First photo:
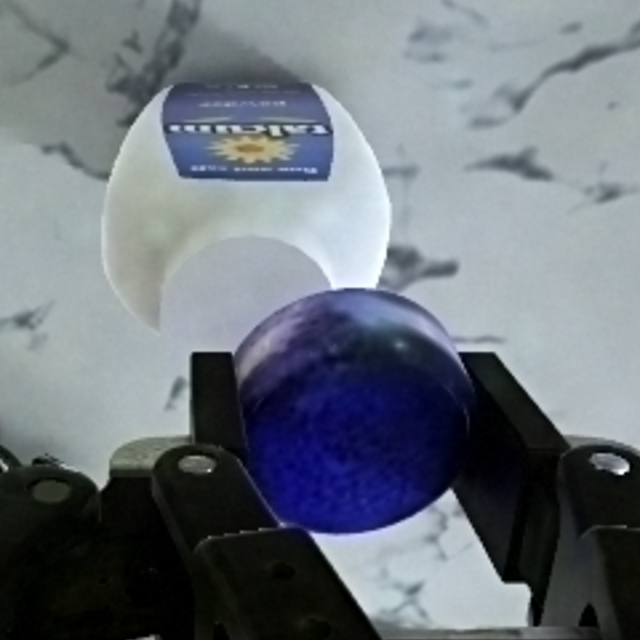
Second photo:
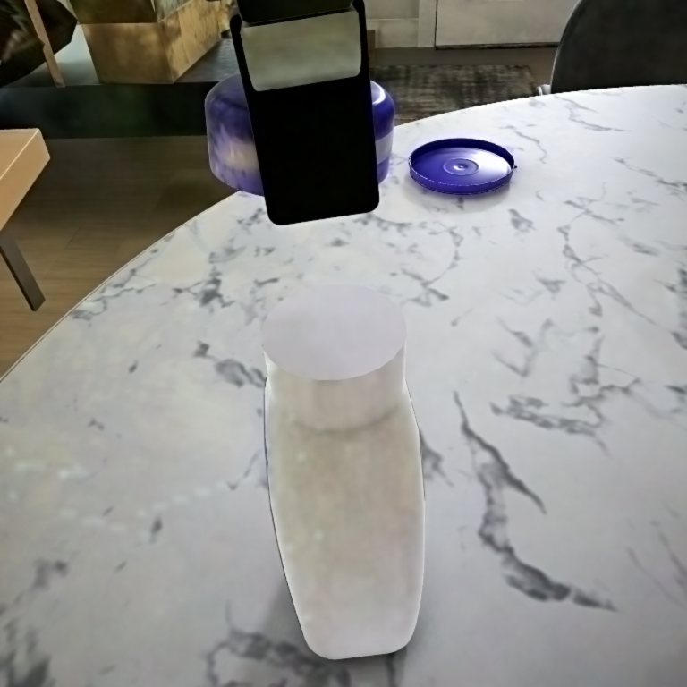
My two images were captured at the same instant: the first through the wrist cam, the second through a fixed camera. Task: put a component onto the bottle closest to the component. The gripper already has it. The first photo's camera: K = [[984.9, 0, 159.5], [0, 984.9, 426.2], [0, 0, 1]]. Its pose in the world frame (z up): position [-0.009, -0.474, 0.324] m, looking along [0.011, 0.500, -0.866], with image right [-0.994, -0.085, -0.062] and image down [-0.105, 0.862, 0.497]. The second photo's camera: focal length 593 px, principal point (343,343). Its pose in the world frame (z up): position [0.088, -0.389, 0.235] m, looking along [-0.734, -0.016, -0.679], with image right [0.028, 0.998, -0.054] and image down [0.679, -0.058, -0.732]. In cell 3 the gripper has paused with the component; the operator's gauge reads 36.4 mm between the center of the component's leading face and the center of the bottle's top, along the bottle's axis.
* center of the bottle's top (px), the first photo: (247,321)
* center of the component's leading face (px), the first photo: (339,391)
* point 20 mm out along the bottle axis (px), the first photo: (248,364)
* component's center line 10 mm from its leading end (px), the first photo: (348,426)
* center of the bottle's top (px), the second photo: (333,327)
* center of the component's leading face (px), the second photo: (300,164)
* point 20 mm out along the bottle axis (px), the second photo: (327,260)
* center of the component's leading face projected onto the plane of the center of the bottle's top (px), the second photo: (314,292)
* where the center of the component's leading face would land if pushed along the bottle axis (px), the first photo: (321,307)

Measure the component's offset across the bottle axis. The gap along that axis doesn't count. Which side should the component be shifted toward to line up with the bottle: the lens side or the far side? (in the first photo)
the far side

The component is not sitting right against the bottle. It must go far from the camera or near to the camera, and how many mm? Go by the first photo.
Far from the camera, by 1 mm.

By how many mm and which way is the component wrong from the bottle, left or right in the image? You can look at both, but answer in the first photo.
15 mm right

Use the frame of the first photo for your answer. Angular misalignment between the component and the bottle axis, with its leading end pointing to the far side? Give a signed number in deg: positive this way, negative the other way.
-7

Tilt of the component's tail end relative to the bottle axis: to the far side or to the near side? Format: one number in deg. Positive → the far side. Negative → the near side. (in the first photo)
+7

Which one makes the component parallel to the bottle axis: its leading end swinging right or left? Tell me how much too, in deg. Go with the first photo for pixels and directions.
3 degrees right

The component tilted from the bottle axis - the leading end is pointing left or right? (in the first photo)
left
